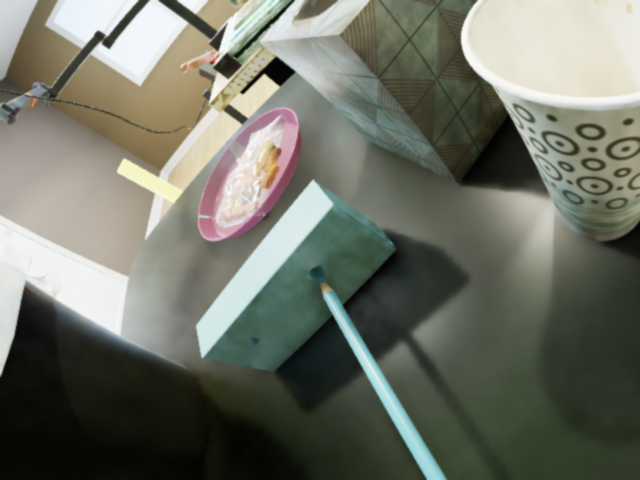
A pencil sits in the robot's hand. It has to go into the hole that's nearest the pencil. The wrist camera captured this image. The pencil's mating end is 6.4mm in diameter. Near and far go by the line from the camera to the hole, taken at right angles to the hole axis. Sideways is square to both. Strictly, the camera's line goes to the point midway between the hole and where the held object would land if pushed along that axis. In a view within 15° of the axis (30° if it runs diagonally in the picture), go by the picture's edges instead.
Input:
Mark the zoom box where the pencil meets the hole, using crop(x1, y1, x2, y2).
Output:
crop(280, 240, 380, 340)
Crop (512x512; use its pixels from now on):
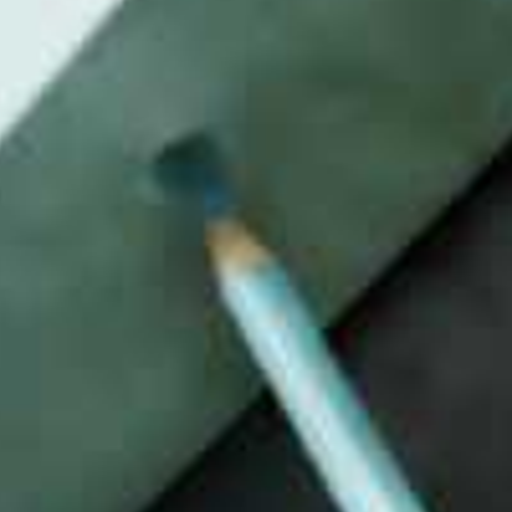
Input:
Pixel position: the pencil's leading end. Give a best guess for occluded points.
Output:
(203, 197)
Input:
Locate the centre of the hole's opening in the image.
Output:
(188, 169)
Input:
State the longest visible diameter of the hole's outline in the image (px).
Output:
94 px
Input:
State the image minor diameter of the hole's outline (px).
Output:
63 px
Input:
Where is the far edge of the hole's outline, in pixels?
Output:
(203, 196)
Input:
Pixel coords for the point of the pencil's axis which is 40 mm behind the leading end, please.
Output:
(348, 450)
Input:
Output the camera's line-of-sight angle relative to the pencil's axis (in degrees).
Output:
49°
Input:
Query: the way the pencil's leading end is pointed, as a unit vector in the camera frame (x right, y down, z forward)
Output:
[-0.37, -0.58, 0.73]
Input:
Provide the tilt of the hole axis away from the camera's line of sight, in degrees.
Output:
48°
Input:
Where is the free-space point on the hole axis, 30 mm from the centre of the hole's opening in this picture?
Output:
(292, 351)
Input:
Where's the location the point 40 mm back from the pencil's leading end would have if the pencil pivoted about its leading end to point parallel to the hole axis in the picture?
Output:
(348, 450)
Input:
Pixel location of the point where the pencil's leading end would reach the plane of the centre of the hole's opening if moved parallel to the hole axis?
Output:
(196, 183)
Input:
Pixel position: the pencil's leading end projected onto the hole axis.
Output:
(196, 183)
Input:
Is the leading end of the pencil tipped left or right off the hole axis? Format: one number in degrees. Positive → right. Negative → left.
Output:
0
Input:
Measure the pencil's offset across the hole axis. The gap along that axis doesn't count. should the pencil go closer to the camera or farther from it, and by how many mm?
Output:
closer to the camera, 2.8 mm
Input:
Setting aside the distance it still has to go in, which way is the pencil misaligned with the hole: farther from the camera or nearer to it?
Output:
Farther
